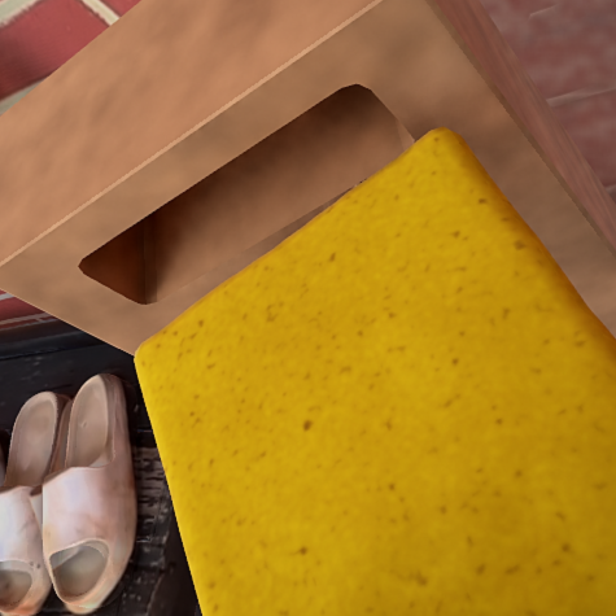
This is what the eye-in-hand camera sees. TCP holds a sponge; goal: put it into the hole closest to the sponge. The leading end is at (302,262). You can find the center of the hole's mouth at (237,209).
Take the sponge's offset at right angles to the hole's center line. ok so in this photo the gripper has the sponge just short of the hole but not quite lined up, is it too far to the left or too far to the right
too far to the right
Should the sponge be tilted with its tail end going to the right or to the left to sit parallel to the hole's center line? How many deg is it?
Left, 12.2°
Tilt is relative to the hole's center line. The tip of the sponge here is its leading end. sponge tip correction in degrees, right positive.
12.2
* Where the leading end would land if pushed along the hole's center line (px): (290,192)
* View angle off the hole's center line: 48.2°
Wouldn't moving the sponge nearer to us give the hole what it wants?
No
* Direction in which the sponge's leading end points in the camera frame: [-0.32, -0.72, 0.62]
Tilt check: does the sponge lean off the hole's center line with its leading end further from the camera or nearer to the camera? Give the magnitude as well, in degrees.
Further, 4.5°
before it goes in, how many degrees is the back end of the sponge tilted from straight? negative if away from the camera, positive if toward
+4.5°
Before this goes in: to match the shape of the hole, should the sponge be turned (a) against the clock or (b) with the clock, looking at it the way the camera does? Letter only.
a
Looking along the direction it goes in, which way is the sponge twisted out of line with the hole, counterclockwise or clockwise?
It's twisted 4.9° clockwise out of line.
